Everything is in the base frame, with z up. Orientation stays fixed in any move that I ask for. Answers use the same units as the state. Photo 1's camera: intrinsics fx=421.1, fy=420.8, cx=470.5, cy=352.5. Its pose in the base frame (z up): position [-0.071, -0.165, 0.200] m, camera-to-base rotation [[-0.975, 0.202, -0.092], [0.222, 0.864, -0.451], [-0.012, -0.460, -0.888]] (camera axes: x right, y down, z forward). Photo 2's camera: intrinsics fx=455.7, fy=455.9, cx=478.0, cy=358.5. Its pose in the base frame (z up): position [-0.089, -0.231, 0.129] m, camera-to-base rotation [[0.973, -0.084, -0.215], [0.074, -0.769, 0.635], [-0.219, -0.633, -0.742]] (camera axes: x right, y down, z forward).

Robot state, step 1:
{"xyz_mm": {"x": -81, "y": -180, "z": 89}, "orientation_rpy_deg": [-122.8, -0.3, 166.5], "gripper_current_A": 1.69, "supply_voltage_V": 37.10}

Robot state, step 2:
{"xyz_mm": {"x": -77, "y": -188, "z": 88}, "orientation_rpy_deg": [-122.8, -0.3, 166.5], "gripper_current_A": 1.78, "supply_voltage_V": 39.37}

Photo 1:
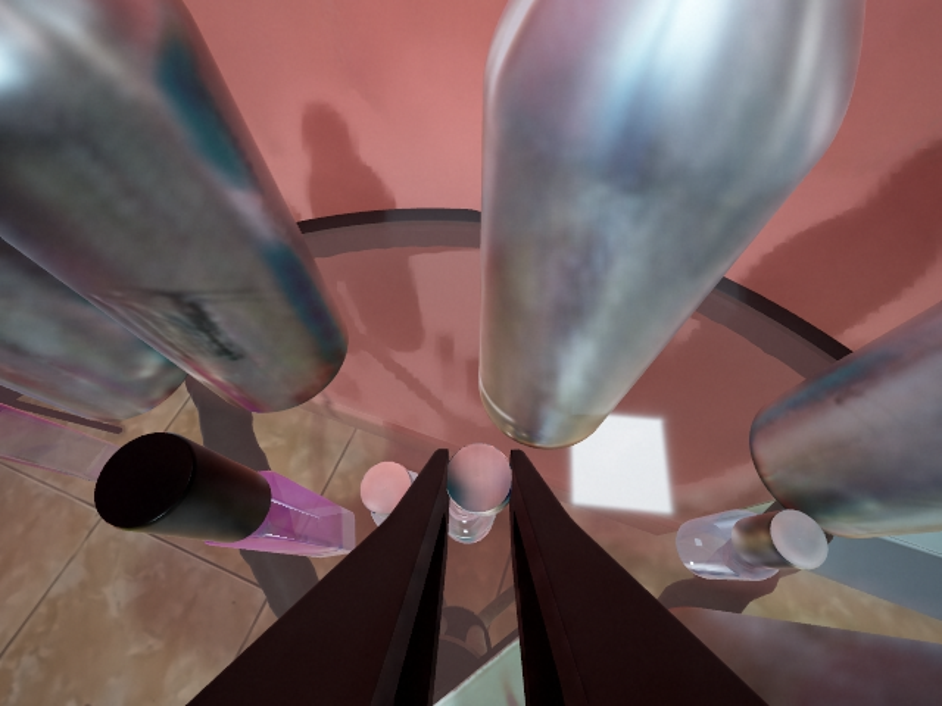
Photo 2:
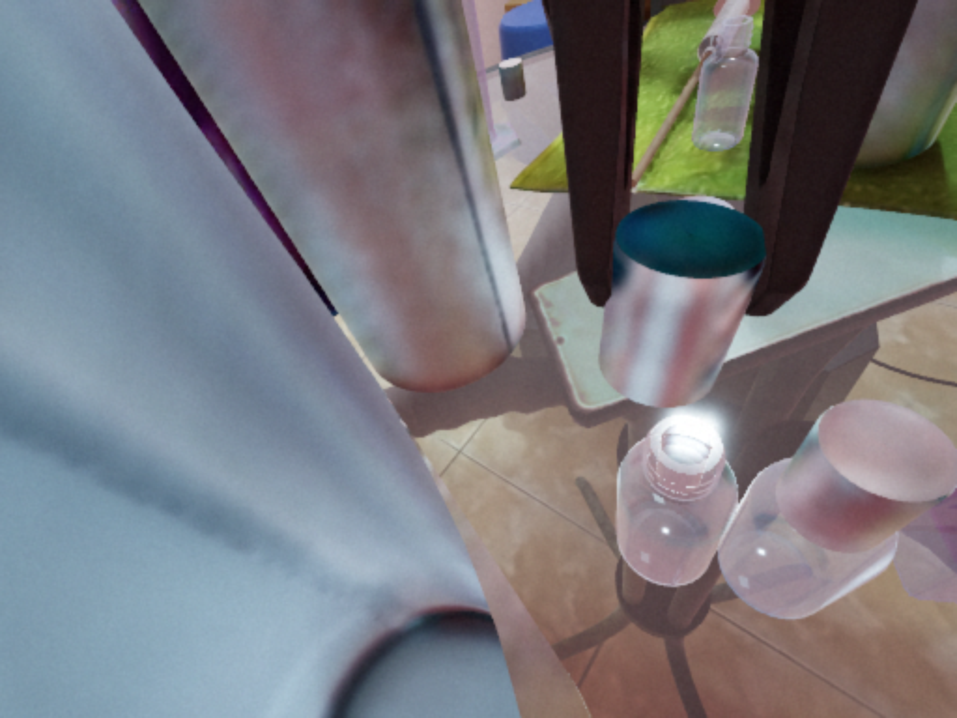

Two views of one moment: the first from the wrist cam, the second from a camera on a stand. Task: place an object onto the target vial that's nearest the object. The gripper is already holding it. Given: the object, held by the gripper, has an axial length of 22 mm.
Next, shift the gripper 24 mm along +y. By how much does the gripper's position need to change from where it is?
{"x": 0, "y": 24, "z": 0}
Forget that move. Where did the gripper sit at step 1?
{"x": -81, "y": -180, "z": 89}
